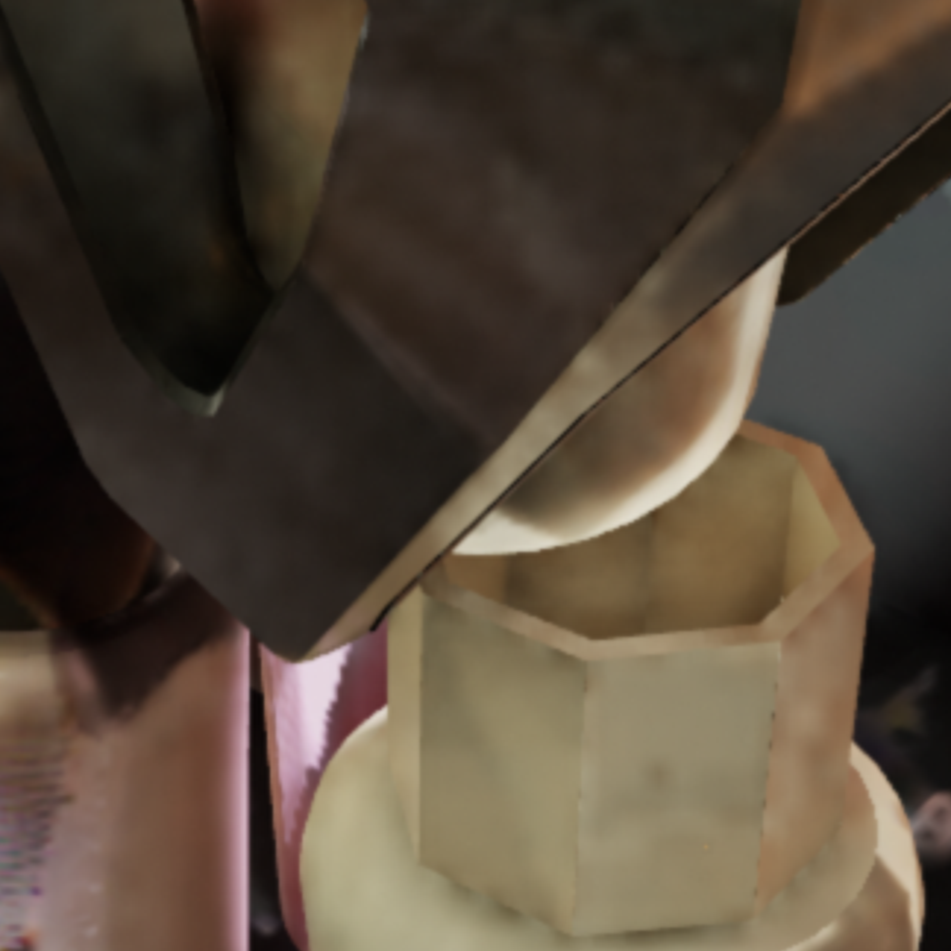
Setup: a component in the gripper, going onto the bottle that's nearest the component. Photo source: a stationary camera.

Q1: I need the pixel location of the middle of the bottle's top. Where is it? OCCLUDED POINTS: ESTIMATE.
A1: (627, 517)
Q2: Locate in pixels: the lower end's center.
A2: (466, 324)
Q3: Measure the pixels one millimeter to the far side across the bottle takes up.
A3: 12.2
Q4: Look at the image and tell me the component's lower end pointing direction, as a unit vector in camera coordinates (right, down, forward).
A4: [-0.06, 0.57, 0.82]
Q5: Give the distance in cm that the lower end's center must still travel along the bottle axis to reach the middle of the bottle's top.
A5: 0.79 cm
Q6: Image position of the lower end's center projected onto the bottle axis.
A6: (636, 371)
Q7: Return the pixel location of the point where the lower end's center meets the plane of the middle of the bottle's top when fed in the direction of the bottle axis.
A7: (463, 468)
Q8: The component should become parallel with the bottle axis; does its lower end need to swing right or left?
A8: right
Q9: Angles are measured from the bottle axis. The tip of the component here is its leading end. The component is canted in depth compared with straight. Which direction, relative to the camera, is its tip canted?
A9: Away from the camera
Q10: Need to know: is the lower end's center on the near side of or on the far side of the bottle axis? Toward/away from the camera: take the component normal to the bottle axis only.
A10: far side
